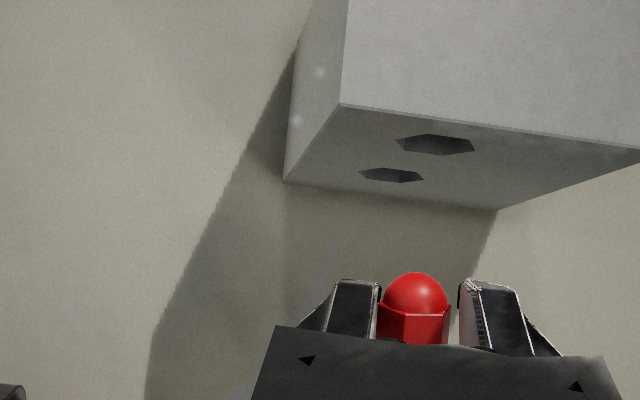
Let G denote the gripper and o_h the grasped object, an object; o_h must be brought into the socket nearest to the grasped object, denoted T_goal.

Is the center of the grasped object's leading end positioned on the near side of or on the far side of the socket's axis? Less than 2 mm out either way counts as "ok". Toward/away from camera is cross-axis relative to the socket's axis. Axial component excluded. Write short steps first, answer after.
Leading end at (417, 273), socket at (435, 145)
Gap along the axis ≈ 30.2 mm
Pushed straight in, it lands at (427, 133)
Its miss has a component of 11.3 px to the near side
Scale that way ≈ 1.17 px/mm
Offset = 11.3 / 1.17 = 9.7 mm
Answer: Near side
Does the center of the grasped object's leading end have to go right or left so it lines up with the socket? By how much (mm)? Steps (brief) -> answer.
Leading end at (417, 273), socket at (435, 145)
Gap along the axis ≈ 30.2 mm
Pushed straight in, it lands at (427, 133)
Its miss has a component of 8.4 px left
Scale that way ≈ 4.56 px/mm
Offset = 8.4 / 4.56 = 1.8 mm
Answer: Right, 1.8 mm
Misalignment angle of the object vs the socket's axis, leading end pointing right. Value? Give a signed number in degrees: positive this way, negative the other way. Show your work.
Leading end at (417, 273)
10 mm back along its center line: (413, 319)
If it were straight, that would be at (414, 321)
The difference has a component of 0.8 px left
At about 4.84 px/mm, that's 0.8 / 4.84 = 0.2 mm
Its back end leans asin(0.2 / 10) = 1° that way, so its leading end points right
Answer: 1
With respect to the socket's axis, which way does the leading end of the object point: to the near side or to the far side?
Near side
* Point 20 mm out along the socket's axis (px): (429, 232)
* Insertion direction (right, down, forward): [0.09, -0.98, 0.17]
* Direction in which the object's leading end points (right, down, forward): [0.06, -0.99, -0.16]
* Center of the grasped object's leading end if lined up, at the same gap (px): (426, 277)
